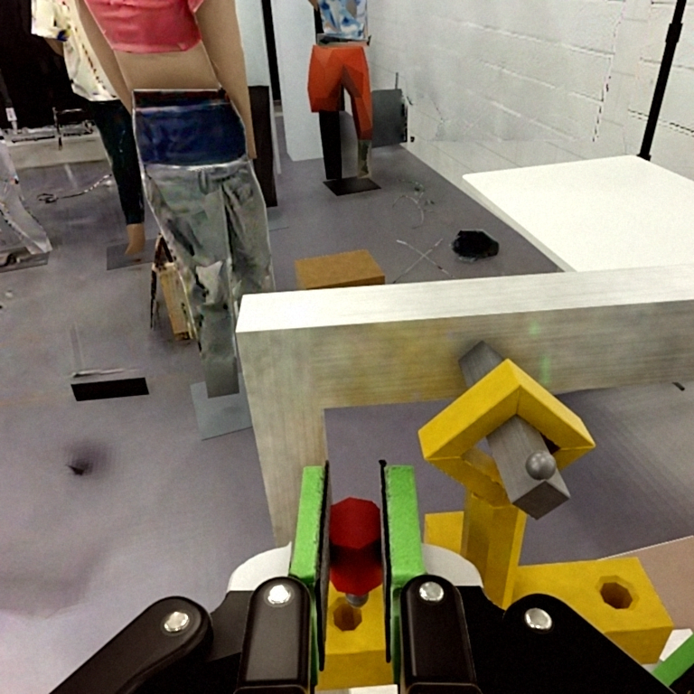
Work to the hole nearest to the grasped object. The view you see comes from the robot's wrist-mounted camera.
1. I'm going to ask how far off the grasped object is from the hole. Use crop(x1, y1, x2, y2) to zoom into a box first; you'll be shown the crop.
crop(250, 490, 410, 650)
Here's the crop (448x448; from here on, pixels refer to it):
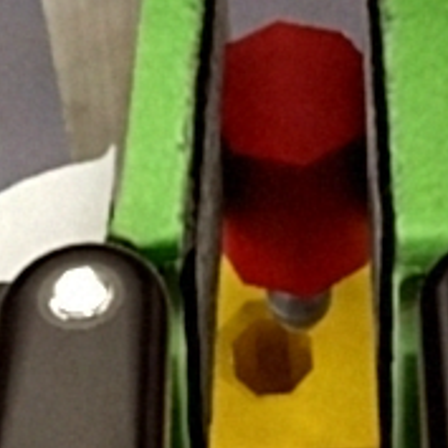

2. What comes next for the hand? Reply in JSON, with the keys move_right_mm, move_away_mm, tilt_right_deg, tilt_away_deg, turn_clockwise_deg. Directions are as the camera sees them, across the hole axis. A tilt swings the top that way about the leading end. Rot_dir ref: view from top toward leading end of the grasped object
{"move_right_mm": -3.4, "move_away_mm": 2.3, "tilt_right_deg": -1, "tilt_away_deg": 1, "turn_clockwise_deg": 0}
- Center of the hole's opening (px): x=271, y=348
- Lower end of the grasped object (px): x=300, y=318
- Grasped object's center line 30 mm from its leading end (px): x=292, y=141
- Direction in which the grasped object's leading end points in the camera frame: [0.04, 0.82, 0.58]
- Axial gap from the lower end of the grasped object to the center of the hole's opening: 8.9 mm
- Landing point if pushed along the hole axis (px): x=303, y=365
